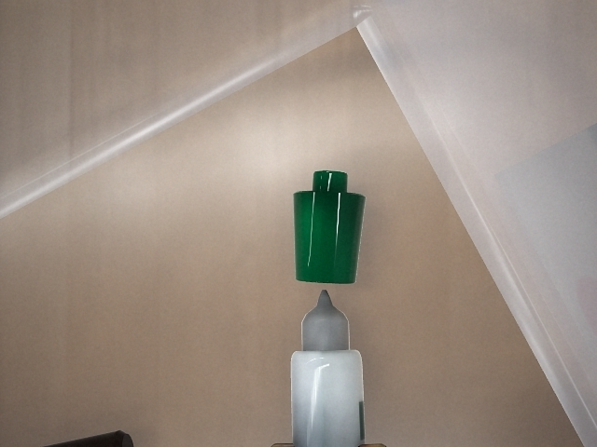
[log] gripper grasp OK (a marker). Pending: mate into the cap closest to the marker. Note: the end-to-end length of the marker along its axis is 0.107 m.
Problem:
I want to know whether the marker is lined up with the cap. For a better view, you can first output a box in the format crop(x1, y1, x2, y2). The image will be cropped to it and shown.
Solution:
crop(180, 177, 450, 447)
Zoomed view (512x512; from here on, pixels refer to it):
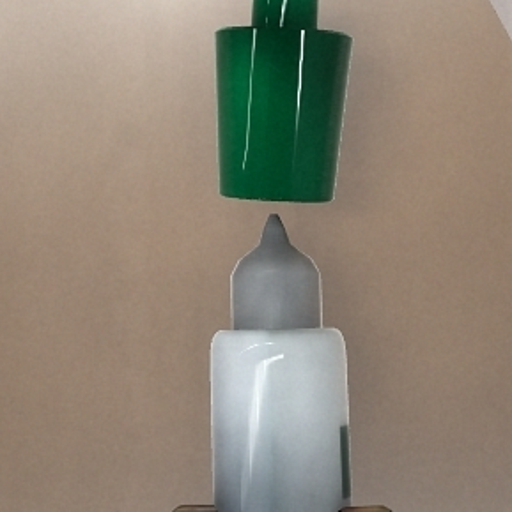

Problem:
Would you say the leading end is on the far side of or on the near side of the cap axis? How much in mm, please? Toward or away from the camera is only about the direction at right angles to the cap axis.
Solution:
Can't tell exactly from this view: probably between 11.0 mm to the near side and 7.0 mm to the far side. I'd look again from closer, or from another side.

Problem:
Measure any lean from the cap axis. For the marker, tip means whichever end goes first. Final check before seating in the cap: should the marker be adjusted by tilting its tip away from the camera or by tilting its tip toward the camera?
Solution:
It should be adjusted by tilting its tip 9° toward the camera.

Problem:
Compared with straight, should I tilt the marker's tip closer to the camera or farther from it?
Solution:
Closer to the camera.

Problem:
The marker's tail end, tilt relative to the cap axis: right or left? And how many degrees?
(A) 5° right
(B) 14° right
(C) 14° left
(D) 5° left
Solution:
A

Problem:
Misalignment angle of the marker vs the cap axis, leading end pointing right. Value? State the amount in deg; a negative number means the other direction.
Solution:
-5

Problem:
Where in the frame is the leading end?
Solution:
(273, 214)

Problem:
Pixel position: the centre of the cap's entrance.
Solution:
(276, 198)

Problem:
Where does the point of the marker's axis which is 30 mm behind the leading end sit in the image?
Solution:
(280, 448)

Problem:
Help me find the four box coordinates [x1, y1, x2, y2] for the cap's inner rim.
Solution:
[224, 194, 328, 202]

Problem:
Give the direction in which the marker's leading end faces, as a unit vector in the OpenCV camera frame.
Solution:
[-0.02, -0.98, 0.20]

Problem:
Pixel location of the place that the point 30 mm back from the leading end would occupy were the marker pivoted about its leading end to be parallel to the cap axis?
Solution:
(262, 441)

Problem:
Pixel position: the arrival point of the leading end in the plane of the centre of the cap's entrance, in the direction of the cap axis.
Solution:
(274, 197)
